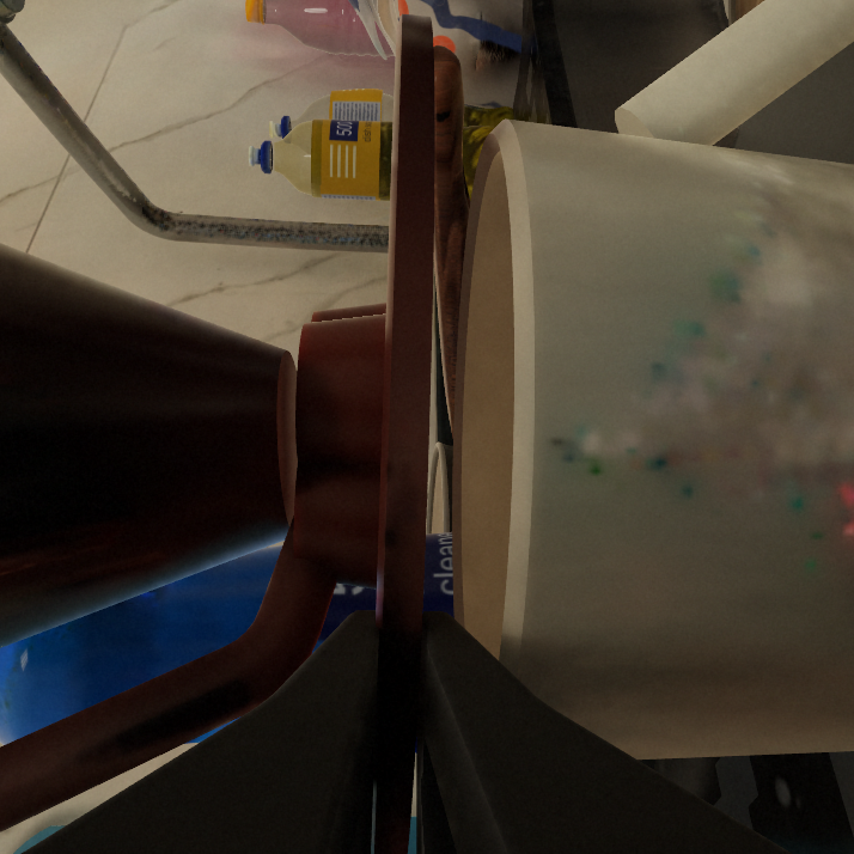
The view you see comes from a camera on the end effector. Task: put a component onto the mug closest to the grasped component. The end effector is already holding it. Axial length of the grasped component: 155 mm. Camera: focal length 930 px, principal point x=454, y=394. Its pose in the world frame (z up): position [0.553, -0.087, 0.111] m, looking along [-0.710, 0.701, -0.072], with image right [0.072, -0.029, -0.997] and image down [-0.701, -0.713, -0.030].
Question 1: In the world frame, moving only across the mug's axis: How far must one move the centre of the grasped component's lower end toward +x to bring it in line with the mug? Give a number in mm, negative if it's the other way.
20.9
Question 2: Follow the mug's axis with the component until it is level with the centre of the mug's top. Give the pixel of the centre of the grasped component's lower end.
x=459, y=440
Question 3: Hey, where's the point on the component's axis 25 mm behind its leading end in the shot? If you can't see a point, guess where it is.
x=262, y=434
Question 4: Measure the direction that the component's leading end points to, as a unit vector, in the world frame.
[0.00, 0.00, -1.00]
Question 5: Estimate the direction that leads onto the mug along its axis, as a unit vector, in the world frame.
[0.00, 0.00, -1.00]
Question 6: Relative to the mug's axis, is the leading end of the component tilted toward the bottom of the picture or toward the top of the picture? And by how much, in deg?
0°
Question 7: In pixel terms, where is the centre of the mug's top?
x=475, y=437
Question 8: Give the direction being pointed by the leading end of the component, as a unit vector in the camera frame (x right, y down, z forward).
[1.00, 0.03, 0.07]
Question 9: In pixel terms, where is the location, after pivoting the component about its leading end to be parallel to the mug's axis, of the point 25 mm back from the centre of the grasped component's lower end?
x=262, y=434
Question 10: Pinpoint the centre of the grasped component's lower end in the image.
x=411, y=438
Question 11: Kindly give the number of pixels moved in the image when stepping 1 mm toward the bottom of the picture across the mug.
7.1
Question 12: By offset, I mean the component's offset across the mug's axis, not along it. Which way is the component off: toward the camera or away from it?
Away from the camera, 27.7 mm.
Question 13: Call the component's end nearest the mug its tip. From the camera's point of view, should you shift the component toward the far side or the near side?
The near side
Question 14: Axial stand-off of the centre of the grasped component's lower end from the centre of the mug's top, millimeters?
8.3 mm
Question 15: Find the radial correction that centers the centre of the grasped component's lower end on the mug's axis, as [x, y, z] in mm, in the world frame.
[20.9, -18.1, 0.0]
